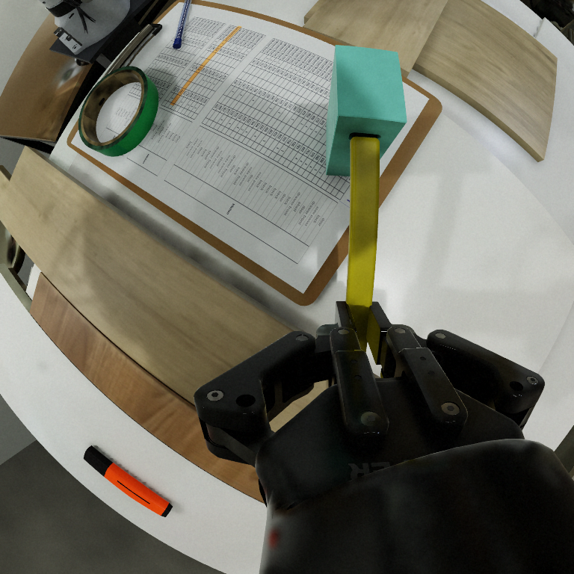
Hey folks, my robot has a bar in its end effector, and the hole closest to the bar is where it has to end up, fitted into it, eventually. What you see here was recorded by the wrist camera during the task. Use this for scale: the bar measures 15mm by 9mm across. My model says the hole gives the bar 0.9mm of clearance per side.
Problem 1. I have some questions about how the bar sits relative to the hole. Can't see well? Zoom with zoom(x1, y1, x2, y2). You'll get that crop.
zoom(290, 80, 430, 220)
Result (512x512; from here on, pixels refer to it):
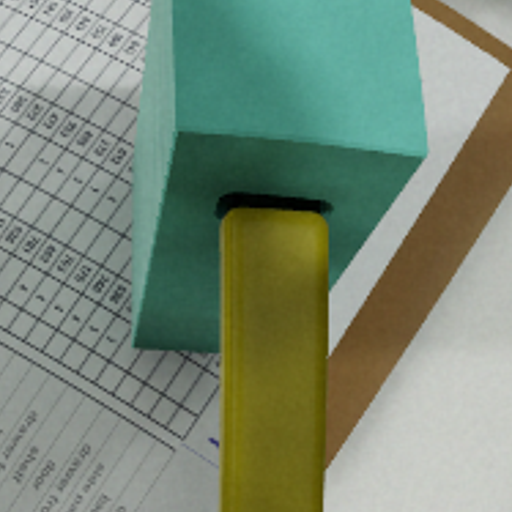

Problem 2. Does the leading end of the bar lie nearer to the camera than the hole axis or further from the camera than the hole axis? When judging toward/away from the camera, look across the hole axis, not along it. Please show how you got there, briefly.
Leading end at [273, 211], hole at [273, 210]
Gap along the axis ≈ 1.2 mm
Pushed straight in, it lands at [273, 204]
Its miss has a component of 6.1 px nearer to the camera
Scale that way ≈ 2.8 px/mm
Offset = 6.1 / 2.8 = 2.2 mm
Answer: nearer

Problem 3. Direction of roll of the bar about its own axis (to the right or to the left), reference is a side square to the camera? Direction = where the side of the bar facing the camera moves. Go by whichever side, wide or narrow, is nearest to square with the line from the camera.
right

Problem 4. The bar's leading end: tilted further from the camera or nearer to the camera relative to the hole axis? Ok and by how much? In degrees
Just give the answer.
14° nearer

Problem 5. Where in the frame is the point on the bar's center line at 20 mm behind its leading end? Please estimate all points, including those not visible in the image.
[274, 346]

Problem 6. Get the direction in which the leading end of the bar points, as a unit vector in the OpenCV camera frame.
[-0.01, -0.94, -0.34]

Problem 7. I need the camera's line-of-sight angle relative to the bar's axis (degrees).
80
